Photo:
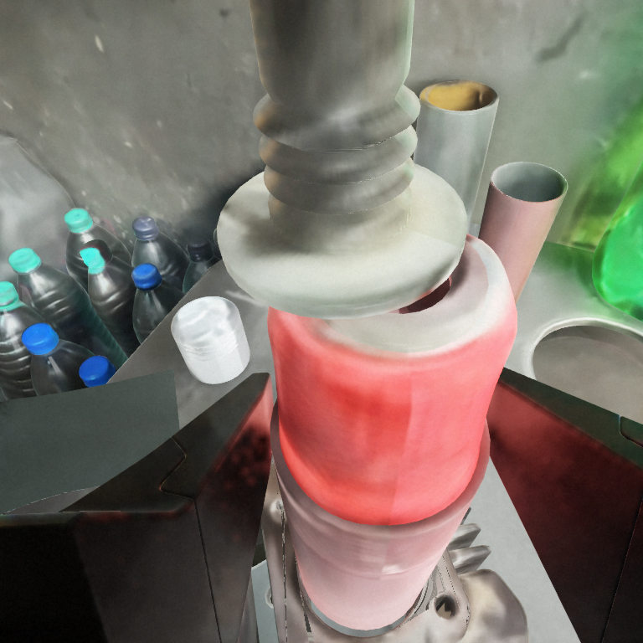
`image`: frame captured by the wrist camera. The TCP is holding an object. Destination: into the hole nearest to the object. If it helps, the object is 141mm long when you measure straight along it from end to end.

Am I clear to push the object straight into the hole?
Yes. It's lined up and straight, so slide it straight in.
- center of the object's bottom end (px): (361, 555)
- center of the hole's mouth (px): (360, 562)
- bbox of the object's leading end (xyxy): [298, 493, 424, 630]
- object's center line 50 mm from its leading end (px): (367, 504)
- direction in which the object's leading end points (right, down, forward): [0.02, 0.67, 0.74]
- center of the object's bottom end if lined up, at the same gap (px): (360, 555)
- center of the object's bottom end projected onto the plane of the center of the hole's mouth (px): (360, 562)
